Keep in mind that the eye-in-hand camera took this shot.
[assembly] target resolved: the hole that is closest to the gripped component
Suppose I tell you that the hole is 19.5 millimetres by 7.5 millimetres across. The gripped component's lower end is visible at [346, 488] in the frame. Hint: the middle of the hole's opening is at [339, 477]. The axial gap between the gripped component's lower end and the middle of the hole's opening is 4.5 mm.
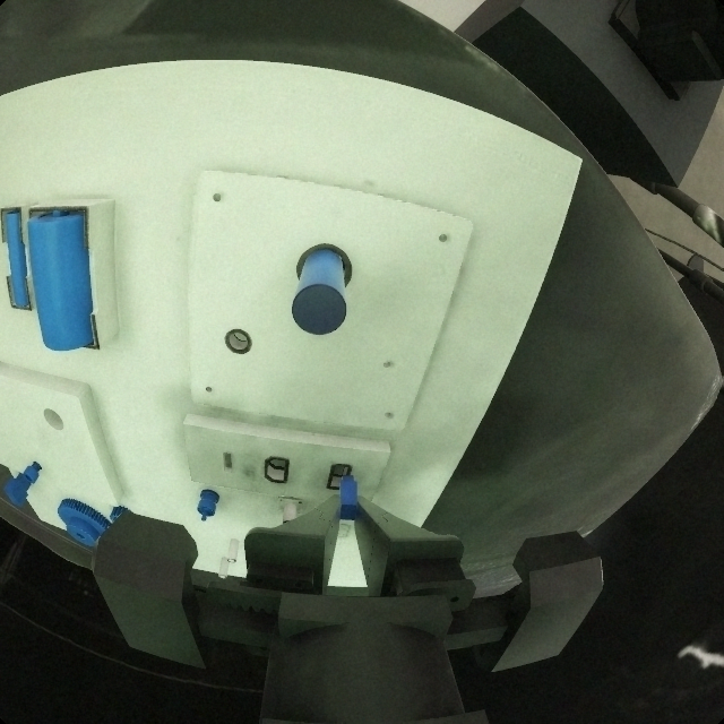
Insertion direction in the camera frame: [-0.07, -0.51, 0.86]
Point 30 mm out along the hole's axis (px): [340, 519]
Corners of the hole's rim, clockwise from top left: [335, 465], [348, 467], [342, 488], [330, 486]
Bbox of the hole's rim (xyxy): [330, 465, 348, 488]
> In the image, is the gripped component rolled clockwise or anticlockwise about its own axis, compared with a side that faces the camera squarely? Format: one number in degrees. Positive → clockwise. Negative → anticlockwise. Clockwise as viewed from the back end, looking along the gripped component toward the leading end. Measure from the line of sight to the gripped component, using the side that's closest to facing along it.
7
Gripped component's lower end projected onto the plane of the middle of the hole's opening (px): [346, 483]
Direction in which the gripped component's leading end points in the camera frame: [-0.07, -0.13, 0.99]
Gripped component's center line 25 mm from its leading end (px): [348, 510]
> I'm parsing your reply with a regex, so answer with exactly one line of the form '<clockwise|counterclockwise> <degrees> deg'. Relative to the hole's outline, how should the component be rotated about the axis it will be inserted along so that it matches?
clockwise 5 deg
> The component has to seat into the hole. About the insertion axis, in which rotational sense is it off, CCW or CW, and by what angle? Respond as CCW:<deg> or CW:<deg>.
CCW:5
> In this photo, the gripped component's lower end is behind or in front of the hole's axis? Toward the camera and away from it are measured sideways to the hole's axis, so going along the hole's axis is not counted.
Behind
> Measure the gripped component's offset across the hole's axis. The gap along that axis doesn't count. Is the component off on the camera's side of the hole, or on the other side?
the other side
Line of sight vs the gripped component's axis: 28°
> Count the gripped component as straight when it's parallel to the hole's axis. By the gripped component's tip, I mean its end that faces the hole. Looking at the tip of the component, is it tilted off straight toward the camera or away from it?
Away
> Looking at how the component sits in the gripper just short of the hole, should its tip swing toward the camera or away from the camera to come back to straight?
Its tip should swing 23° toward the camera.
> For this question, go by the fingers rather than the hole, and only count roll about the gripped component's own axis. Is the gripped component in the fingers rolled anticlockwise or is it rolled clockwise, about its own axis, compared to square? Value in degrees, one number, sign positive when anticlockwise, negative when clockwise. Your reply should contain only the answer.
0
